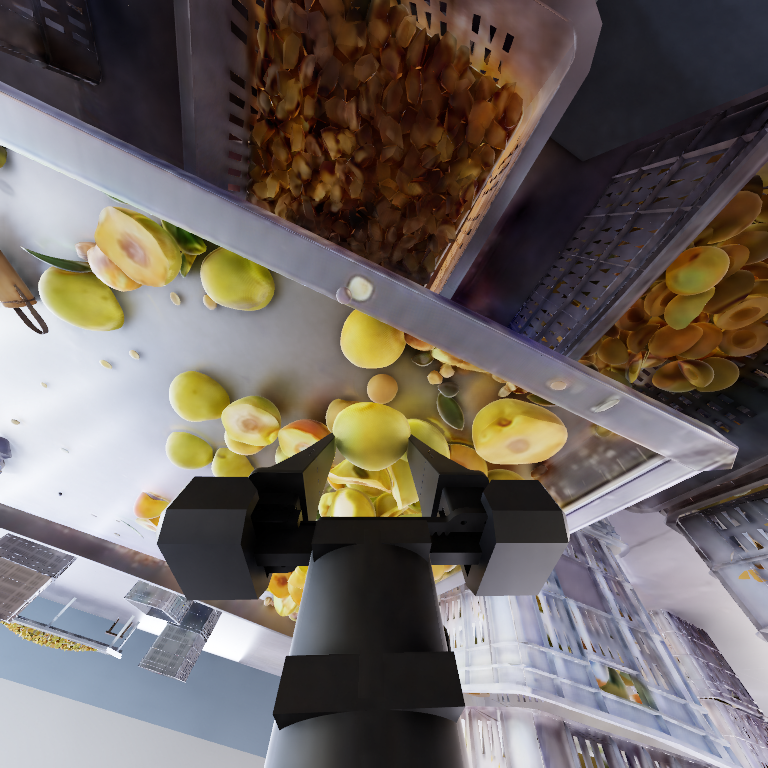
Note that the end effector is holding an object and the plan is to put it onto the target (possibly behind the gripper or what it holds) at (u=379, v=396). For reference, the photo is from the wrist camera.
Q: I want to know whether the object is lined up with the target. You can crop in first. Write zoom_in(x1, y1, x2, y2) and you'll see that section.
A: zoom_in(330, 360, 440, 470)
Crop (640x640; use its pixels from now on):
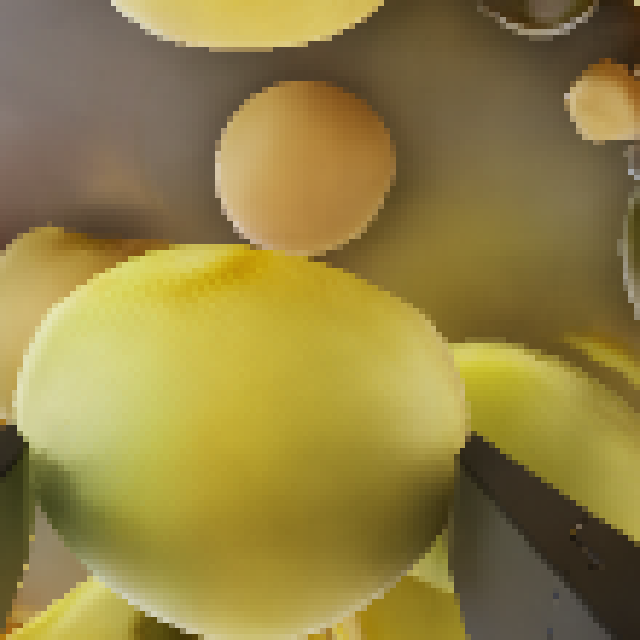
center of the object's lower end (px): (240, 418)
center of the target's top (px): (290, 211)
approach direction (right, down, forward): [0.17, -0.54, 0.82]
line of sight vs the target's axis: 38°
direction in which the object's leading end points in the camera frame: [-0.04, -0.44, 0.90]
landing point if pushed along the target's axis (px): (293, 244)
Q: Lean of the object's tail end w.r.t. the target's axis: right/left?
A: right
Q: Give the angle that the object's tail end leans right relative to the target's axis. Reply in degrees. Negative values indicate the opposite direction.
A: 10
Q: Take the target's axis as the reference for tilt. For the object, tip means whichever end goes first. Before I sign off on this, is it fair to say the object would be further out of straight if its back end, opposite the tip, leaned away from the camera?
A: No
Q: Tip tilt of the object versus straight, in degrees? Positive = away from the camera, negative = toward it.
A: +10°
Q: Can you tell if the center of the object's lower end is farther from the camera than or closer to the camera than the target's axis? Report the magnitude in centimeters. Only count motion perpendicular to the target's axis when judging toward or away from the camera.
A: 0.7 cm farther
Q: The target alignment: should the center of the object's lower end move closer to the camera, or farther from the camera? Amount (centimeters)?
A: 0.7 cm closer
